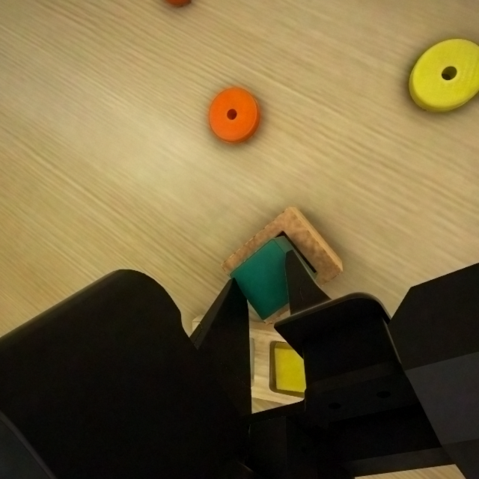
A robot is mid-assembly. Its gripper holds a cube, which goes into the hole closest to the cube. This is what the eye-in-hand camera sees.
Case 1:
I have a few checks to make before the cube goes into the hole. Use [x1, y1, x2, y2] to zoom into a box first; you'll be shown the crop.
[230, 210, 370, 350]
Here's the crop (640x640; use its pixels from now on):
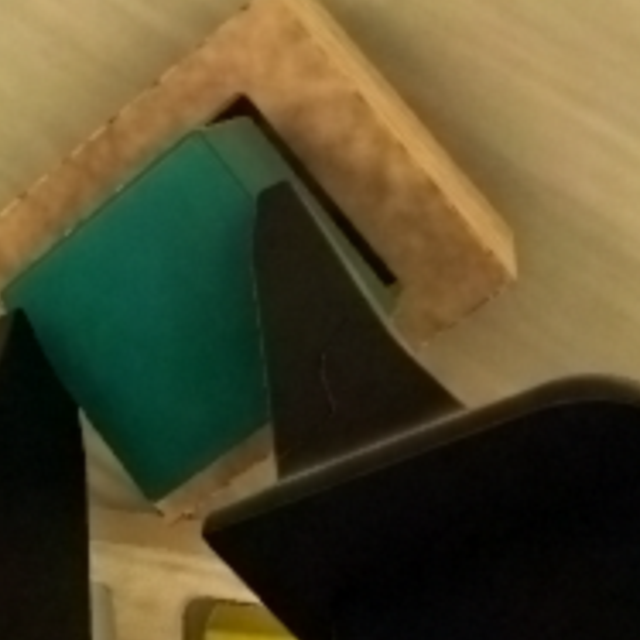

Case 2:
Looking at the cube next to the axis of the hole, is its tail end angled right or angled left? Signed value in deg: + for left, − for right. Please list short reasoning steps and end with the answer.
Leading end at [227, 283]
20 mm back along its center line: [183, 313]
If it were straight, that would be at [197, 317]
The difference has a component of 14.0 px left
At about 8.21 px/mm, that's 14.0 / 8.21 = 1.7 mm
Its tail end leans asin(1.7 / 20) = 5° that way, so its leading end points right
Answer: 5

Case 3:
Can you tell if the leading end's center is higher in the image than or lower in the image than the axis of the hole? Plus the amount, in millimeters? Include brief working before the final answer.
Leading end at [227, 283], hole at [220, 268]
Gap along the axis ≈ 2.8 mm
Pushed straight in, it lands at [231, 279]
Its miss has a component of 10.2 px down in the image
Scale that way ≈ 7.24 px/mm
Offset = 10.2 / 7.24 = 1.4 mm
Answer: lower, 1.4 mm

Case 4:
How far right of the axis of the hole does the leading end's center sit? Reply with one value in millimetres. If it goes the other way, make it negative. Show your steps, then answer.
Leading end at [227, 283], hole at [220, 268]
Gap along the axis ≈ 2.8 mm
Pushed straight in, it lands at [231, 279]
Its miss has a component of 11.6 px right
Scale that way ≈ 7.32 px/mm
Offset = 11.6 / 7.32 = 1.6 mm
Answer: 1.6

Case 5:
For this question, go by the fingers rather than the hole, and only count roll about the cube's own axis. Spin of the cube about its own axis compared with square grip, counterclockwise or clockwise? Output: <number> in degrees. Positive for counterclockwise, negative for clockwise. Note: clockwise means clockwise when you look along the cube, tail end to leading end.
12

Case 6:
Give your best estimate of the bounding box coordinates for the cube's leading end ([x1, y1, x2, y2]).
[67, 112, 404, 449]

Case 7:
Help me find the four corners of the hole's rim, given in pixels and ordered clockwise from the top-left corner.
[47, 247], [241, 88], [407, 290], [199, 441]

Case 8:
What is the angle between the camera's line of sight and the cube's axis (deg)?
19°
